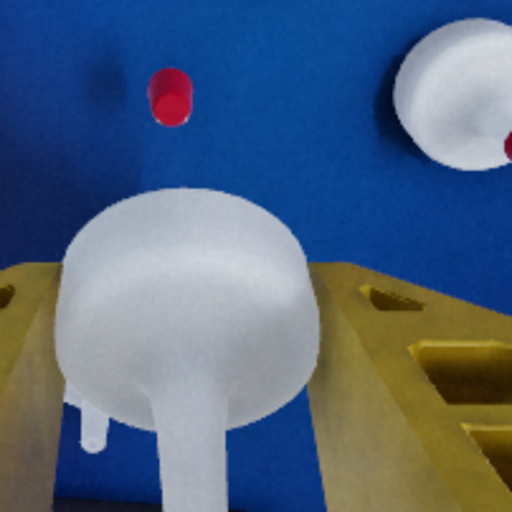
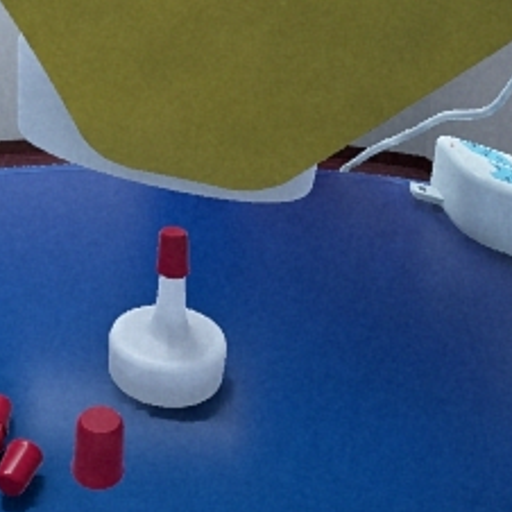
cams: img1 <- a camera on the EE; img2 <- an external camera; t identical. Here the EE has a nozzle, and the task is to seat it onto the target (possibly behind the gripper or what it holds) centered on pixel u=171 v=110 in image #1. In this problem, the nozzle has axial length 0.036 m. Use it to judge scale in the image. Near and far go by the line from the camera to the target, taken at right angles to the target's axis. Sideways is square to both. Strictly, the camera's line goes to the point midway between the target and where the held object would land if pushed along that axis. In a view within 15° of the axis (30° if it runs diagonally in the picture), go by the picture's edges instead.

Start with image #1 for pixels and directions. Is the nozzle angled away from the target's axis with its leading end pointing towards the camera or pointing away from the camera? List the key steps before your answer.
If it were straight, the nozzle would be seen about 36° from end-on
It's seen about 45° from end-on
Its rear end leans 45 - 36 = 9° away from the camera, so its leading end points towards the camera
Answer: towards
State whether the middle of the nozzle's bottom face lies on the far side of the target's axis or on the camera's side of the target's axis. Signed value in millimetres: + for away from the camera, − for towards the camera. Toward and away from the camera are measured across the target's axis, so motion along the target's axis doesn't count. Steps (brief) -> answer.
Image #1: leading end at (183, 284), target at (171, 110)
Image #2: leading end at (166, 141), target at (100, 418)
Let g be the gap along the axis, d the offset away from image #1's camera, and s the offset to the right in image #1
s ≈ 0.0 mm
In image #1 it looks 22.7 mm out along the axis: 0.39 g + 0.92 d = 22.7
In image #2 it looks 29.1 mm out along the axis: 0.75 g - 0.02 d + 0.66 s = 29.1
Solving: g = 39.0 mm, d = 8.1 mm
Answer: +8.1
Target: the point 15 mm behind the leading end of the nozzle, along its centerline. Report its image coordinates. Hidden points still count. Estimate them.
(188, 382)
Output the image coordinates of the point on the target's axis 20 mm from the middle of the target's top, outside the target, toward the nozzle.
(174, 163)
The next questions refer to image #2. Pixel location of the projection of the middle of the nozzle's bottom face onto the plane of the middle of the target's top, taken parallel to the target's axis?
(154, 422)
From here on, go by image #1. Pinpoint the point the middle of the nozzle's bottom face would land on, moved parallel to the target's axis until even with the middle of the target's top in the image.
(174, 151)
